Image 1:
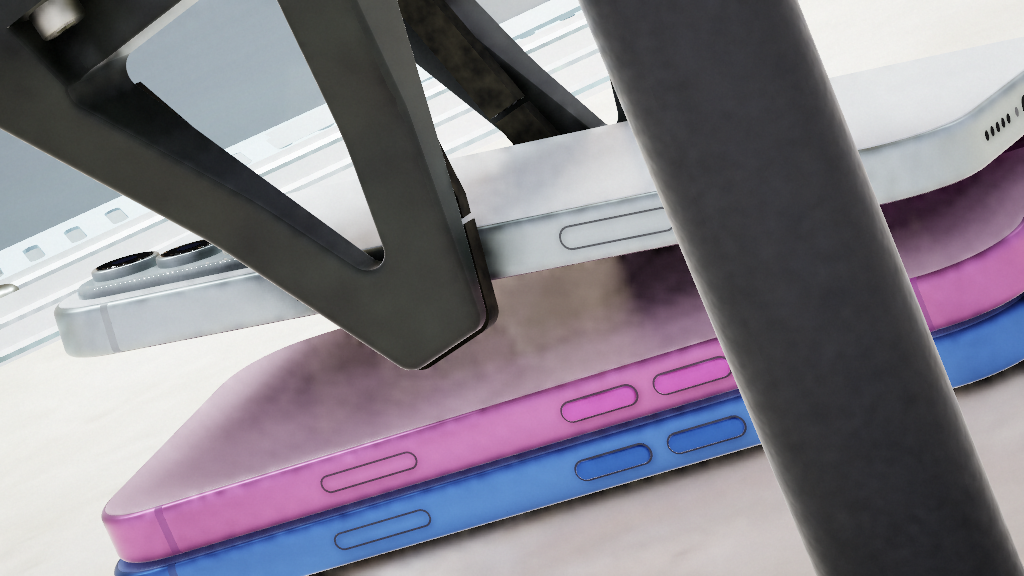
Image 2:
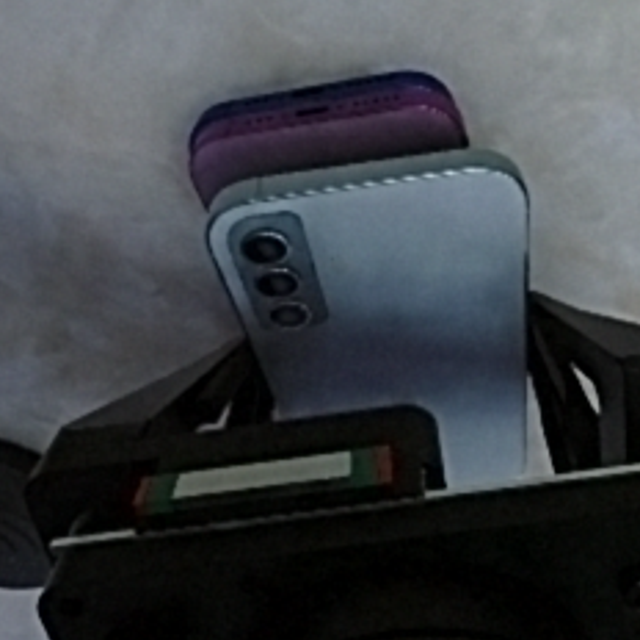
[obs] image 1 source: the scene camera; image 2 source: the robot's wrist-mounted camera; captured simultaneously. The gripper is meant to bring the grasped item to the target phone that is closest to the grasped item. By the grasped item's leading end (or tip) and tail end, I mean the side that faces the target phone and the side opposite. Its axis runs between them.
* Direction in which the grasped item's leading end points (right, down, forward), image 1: [0.27, 0.95, 0.17]
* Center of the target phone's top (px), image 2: (379, 325)
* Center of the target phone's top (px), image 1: (585, 308)
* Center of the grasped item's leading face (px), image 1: (568, 222)
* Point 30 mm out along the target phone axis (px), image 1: (507, 123)
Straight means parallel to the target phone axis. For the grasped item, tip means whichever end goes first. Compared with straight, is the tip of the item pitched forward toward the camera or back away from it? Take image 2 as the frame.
The tip is pitched forward toward the camera.
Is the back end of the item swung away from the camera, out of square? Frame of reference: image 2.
Yes
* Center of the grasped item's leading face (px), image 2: (396, 356)
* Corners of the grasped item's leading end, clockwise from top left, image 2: (194, 183), (523, 137), (521, 462), (321, 488)
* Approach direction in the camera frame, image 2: [0.05, -0.60, 0.80]
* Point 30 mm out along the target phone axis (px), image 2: (372, 414)
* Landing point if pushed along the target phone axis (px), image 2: (398, 324)
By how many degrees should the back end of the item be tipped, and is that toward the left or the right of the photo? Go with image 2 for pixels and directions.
7°, toward the left.
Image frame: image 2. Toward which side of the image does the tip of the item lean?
Left
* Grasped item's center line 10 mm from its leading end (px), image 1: (550, 157)
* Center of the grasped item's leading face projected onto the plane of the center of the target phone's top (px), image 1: (598, 293)
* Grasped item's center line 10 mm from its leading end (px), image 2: (399, 388)
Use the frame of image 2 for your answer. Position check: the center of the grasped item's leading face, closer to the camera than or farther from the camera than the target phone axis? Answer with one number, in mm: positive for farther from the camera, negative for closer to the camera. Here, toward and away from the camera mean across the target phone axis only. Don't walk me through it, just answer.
-1
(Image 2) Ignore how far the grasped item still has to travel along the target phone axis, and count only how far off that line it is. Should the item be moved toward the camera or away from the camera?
away from the camera
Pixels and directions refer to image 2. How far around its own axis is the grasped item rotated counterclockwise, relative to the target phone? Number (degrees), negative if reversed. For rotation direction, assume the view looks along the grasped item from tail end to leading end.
-6
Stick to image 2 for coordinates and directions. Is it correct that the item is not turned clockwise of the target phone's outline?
No
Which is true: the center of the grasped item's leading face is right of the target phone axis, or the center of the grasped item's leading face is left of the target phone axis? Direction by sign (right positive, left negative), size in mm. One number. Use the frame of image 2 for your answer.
6
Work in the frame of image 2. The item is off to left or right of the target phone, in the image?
Right
